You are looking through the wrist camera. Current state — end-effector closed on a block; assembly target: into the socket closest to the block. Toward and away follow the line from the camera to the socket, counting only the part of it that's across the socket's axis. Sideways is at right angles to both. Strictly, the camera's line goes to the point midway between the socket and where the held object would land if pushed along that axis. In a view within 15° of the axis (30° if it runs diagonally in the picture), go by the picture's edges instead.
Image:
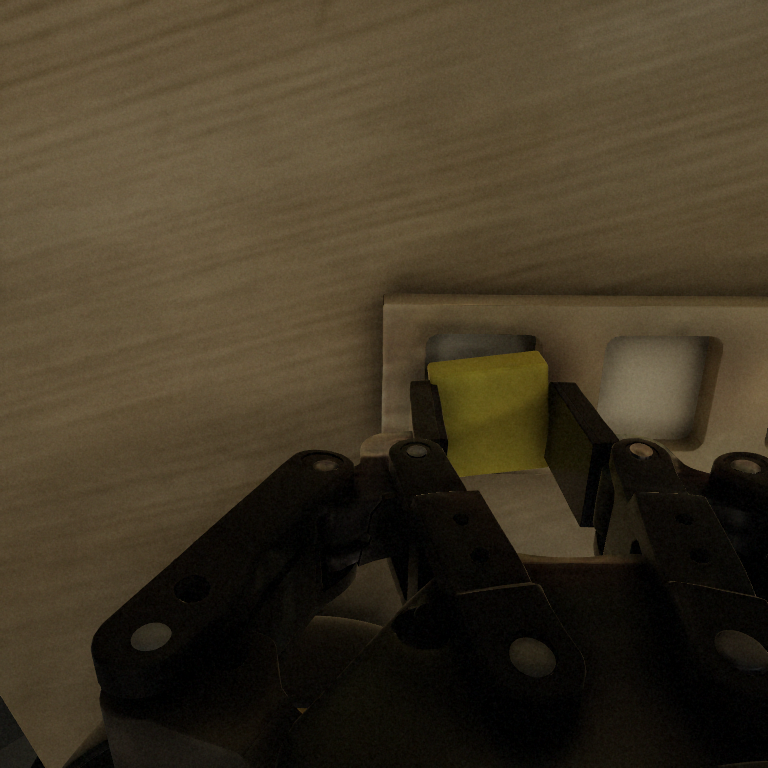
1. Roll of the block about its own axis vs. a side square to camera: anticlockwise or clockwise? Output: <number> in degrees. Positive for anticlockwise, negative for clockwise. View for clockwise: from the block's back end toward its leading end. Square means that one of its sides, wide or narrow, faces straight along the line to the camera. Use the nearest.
-16
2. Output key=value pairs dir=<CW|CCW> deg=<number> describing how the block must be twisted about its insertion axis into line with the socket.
dir=CW deg=7
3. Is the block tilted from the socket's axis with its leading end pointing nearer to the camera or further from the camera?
Nearer
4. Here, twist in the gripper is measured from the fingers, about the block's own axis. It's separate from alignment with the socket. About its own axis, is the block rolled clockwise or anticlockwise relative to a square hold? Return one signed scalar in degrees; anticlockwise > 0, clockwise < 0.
7
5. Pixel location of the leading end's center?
[485, 407]
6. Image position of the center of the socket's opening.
[480, 393]
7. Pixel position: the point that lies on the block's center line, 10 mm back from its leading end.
[491, 422]
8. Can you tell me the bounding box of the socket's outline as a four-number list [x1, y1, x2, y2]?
[421, 333, 544, 450]
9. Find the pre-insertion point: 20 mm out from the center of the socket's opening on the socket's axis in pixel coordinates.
[490, 421]
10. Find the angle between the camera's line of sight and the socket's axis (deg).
23°
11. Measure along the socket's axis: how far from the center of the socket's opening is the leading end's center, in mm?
9 mm
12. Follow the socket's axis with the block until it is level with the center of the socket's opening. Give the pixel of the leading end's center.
[481, 394]
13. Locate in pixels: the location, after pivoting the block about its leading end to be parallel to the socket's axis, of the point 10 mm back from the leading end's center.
[490, 421]
